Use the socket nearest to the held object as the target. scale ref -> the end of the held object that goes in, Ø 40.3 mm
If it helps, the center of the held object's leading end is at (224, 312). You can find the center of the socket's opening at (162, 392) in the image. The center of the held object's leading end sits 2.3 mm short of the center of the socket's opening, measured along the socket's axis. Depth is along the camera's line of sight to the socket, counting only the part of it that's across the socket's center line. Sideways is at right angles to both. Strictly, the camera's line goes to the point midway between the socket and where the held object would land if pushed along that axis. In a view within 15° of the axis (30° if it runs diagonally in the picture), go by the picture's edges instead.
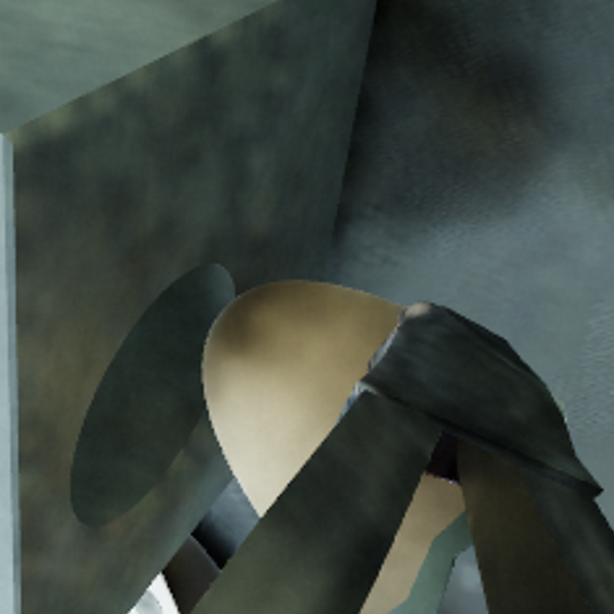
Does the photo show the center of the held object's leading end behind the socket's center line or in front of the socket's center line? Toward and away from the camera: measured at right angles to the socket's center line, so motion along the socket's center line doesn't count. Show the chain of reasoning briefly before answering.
Leading end at (224, 312), socket at (162, 392)
Gap along the axis ≈ 2.3 mm
Pushed straight in, it lands at (212, 307)
Its miss has a component of 7.2 px away from the viewer
Scale that way ≈ 2.36 px/mm
Offset = 7.2 / 2.36 = 3.1 mm
Answer: behind
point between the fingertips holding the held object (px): (390, 413)
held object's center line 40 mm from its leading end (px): (422, 479)
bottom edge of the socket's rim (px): (95, 526)
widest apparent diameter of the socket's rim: 292 px
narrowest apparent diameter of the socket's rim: 105 px
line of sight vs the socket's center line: 68°
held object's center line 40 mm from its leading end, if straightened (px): (456, 416)
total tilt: 15°
